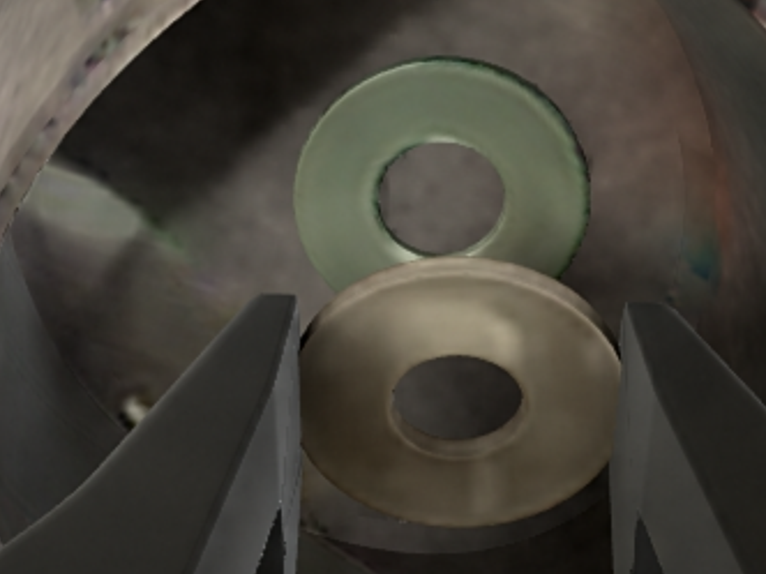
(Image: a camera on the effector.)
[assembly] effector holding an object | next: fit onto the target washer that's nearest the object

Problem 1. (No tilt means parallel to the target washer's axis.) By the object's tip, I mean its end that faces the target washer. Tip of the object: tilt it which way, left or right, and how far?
2° to the left

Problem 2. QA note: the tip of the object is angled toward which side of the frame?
Right

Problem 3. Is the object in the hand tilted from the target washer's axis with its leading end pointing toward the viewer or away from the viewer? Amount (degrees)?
toward, 12 deg

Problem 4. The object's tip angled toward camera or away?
toward
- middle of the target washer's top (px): [441, 202]
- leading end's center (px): [457, 388]
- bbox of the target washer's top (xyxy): [292, 59, 591, 335]
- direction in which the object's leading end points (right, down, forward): [0.05, -0.56, 0.83]
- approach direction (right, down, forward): [0.03, -0.38, 0.93]
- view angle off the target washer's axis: 23 deg

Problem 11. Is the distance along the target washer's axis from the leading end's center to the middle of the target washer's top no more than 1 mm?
no
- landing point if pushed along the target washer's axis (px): [446, 203]
